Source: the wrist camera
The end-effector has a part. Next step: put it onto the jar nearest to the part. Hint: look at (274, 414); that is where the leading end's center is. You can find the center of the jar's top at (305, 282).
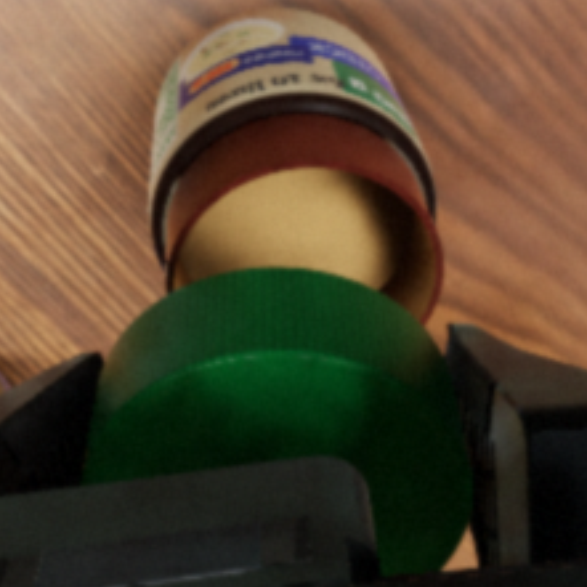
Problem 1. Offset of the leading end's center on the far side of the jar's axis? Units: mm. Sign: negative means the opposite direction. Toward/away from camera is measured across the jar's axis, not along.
7.8
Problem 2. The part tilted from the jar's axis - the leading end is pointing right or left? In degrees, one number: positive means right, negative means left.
4
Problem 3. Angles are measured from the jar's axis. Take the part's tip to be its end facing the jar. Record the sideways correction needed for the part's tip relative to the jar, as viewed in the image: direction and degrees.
Left, 4°
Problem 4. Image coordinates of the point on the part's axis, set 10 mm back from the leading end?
(275, 452)
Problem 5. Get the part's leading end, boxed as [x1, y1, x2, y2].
[96, 266, 453, 539]
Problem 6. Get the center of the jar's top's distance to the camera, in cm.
21.6 cm
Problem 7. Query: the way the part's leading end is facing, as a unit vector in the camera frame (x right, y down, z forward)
[0.00, -0.48, 0.88]
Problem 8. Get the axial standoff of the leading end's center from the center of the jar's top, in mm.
29.4
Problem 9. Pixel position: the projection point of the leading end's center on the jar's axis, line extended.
(323, 375)
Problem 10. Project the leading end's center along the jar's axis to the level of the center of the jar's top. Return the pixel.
(263, 318)
